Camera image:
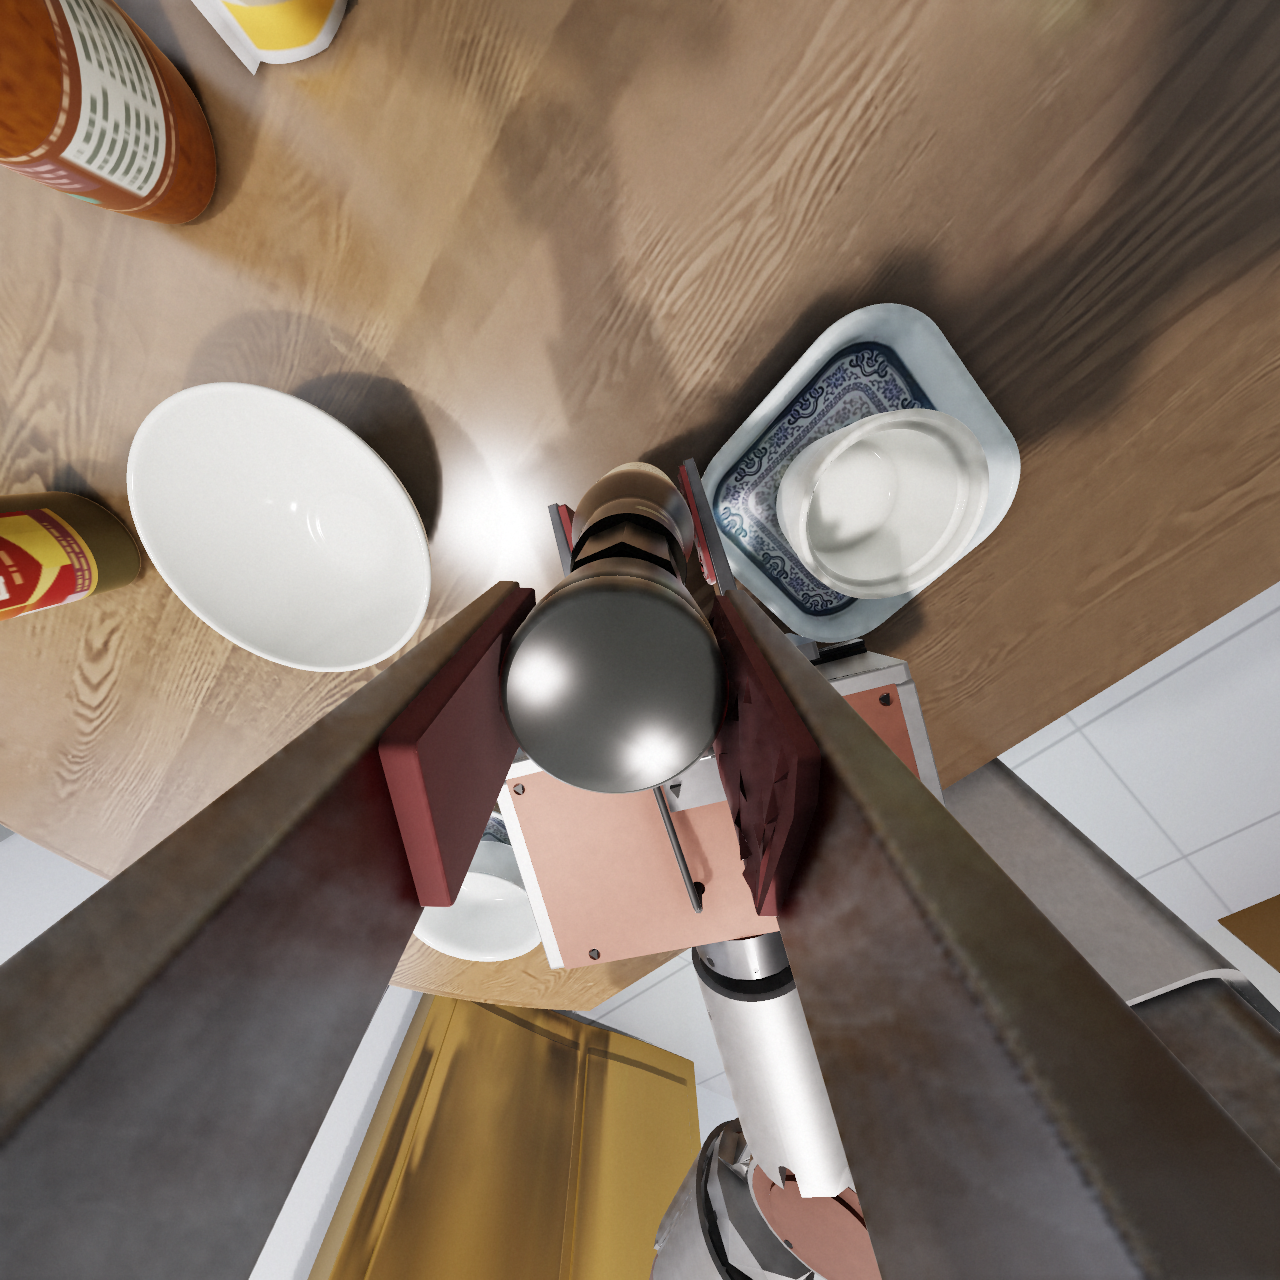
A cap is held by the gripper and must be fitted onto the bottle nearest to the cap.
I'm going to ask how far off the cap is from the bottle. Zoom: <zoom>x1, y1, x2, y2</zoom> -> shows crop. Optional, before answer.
<zoom>450, 460, 790, 800</zoom>
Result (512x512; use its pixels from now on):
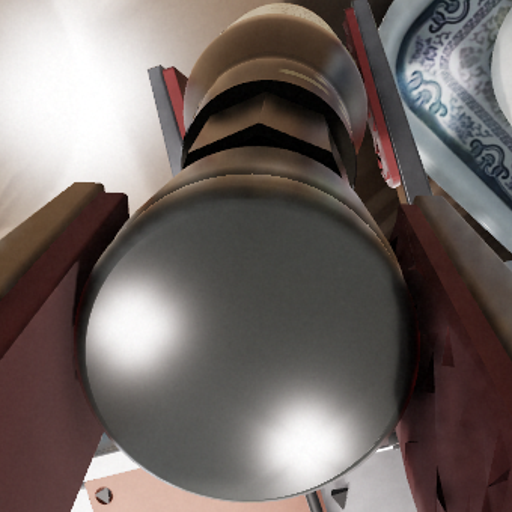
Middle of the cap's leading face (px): (258, 271)
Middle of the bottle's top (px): (261, 219)
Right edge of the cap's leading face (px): (379, 286)
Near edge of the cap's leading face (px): (273, 147)
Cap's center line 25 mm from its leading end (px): (247, 354)
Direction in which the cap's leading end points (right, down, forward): [-0.01, -0.29, 0.96]
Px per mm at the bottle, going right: 7.5
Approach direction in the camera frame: [0.01, -0.42, 0.91]
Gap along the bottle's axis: 7 mm
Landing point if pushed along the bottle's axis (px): (260, 249)
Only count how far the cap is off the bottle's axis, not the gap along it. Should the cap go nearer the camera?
Yes
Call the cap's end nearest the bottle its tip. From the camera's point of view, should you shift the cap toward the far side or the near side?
The near side
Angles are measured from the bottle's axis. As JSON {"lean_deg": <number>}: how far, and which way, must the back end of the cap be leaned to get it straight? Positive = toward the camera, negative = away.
{"lean_deg": -8}
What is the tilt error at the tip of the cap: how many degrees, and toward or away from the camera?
8° away from the camera
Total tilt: 8°
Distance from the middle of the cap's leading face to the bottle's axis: 4 mm
